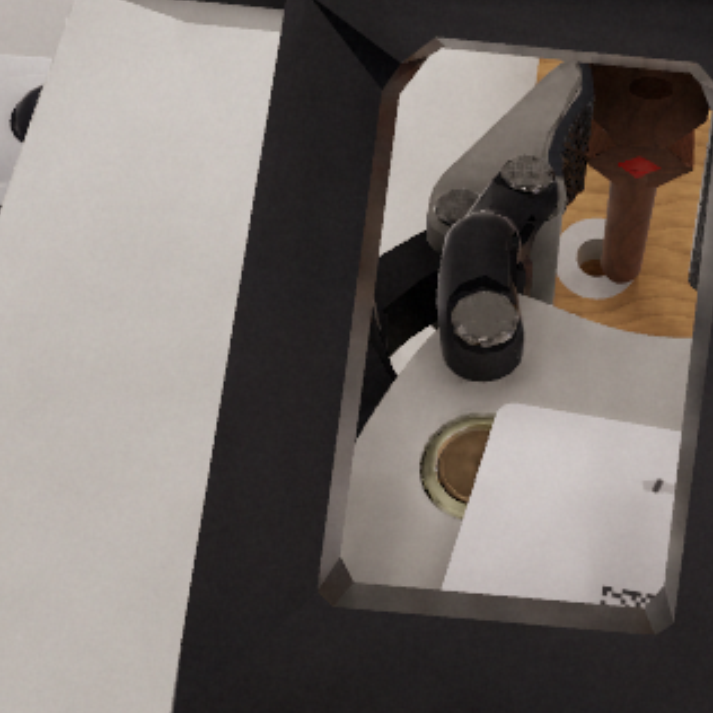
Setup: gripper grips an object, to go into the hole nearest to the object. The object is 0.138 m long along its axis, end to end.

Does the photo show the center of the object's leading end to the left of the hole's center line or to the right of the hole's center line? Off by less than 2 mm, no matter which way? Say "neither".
right
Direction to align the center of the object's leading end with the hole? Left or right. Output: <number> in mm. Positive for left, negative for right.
6.8
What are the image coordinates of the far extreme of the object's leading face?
(622, 251)
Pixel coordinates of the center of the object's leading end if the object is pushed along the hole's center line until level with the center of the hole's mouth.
(619, 277)
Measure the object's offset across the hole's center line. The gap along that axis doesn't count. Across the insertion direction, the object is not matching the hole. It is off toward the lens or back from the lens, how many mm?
Toward the lens, 5.0 mm.
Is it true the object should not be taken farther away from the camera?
No
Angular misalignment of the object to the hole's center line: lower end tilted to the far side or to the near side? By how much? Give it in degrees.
far side, 5.1 deg
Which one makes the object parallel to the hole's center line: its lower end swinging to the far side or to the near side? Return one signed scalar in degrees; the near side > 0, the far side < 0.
5.1
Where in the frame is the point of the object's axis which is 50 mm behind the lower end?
(632, 191)
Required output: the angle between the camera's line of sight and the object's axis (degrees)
20.5 deg
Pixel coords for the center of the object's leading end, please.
(620, 268)
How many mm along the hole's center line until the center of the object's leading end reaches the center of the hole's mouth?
5.7 mm
